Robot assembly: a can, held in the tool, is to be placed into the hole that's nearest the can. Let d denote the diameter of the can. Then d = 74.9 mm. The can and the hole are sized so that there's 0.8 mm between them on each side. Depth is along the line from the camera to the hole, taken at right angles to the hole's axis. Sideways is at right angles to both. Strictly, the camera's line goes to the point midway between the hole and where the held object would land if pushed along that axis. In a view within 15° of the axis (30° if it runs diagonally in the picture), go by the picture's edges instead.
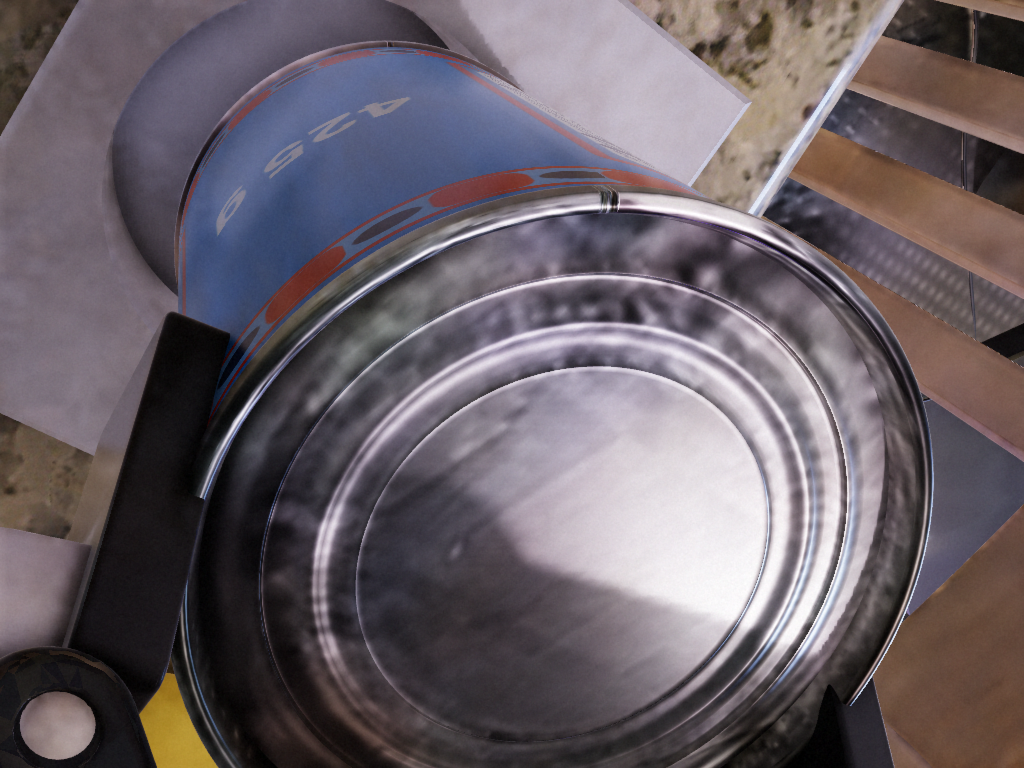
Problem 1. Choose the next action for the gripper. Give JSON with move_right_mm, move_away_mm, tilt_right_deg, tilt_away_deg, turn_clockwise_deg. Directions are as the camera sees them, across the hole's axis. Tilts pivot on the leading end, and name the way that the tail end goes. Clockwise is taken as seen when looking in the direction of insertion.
{"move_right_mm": -6.7, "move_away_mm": -10.6, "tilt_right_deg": 0, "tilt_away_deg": 1, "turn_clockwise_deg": 0}
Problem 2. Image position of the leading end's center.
(389, 254)
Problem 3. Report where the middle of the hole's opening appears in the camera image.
(327, 213)
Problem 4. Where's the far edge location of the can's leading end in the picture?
(470, 418)
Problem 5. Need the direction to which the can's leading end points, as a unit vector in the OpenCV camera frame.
[-0.26, -0.38, 0.89]
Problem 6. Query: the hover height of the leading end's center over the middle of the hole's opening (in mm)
4.6 mm
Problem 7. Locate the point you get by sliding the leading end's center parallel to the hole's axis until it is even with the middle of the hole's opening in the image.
(385, 247)
